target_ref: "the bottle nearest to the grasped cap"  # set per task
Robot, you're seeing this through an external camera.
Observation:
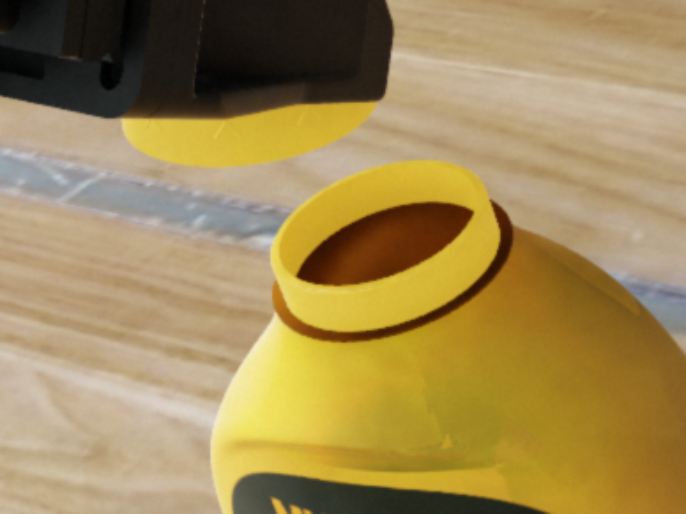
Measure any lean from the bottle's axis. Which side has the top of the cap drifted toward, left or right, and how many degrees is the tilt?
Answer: Right, 11°
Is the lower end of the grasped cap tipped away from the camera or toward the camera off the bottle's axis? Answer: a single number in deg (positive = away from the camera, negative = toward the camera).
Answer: -1
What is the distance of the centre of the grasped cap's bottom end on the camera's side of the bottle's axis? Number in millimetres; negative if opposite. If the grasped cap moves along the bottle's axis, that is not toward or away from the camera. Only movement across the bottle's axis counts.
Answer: -9
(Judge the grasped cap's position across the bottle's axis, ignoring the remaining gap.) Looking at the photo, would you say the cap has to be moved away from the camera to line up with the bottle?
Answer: No
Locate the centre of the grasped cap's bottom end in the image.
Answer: x=250, y=107
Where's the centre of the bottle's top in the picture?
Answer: x=377, y=223
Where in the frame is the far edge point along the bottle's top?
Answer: x=355, y=171
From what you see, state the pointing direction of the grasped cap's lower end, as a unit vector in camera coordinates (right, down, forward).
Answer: [0.12, 0.89, 0.45]
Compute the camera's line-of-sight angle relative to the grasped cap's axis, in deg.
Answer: 65
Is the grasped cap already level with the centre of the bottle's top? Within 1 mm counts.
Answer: No
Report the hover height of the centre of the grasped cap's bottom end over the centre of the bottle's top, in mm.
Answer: 22
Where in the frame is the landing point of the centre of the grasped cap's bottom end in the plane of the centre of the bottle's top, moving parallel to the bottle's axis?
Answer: x=296, y=223
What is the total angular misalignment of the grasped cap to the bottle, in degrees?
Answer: 11
